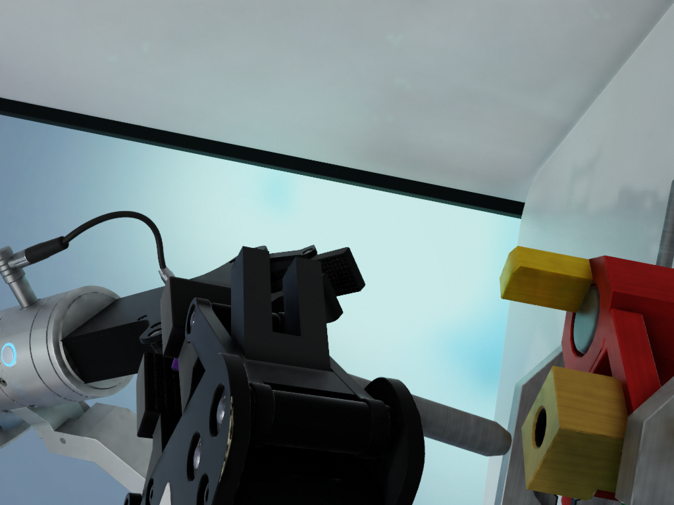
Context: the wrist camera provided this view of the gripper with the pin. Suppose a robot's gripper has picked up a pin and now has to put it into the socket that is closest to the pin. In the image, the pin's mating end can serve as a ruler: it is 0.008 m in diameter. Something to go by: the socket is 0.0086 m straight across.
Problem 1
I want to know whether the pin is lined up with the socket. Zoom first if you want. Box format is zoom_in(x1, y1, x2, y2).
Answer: zoom_in(380, 305, 580, 505)
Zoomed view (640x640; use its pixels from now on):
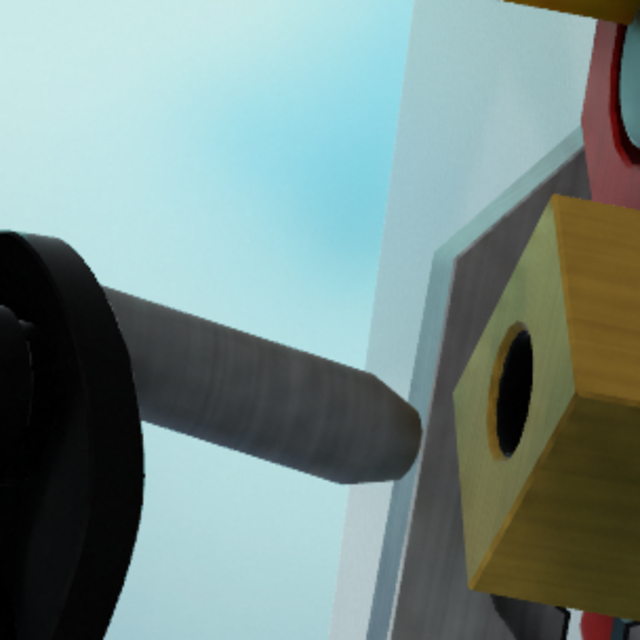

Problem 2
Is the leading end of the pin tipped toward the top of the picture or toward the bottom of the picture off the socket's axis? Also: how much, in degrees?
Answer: 6 deg down

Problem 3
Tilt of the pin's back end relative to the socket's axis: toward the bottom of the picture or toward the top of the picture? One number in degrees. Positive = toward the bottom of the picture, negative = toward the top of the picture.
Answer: -6

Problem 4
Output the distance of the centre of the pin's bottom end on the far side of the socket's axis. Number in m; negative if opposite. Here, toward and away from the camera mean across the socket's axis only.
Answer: -0.004

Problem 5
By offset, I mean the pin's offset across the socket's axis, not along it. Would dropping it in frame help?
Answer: No

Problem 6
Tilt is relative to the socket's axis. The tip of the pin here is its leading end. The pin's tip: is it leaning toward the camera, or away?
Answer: away

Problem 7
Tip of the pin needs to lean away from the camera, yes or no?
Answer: No

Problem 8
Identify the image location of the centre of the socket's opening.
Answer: (511, 393)

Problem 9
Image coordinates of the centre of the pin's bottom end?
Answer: (407, 445)

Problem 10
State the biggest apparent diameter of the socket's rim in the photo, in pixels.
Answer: 124

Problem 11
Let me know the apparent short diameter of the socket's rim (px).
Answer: 35

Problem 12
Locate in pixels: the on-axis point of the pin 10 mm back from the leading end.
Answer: (276, 403)

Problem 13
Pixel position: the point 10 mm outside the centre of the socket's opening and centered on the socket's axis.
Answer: (375, 365)

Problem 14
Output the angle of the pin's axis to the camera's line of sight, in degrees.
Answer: 67

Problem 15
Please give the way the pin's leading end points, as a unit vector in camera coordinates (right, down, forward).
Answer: [0.94, 0.33, 0.13]

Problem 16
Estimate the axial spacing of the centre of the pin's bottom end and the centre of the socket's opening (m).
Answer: 0.008

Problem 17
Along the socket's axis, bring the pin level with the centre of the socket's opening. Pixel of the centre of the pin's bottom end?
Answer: (518, 467)

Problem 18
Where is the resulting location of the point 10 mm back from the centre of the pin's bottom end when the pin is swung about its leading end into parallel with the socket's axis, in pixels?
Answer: (267, 417)
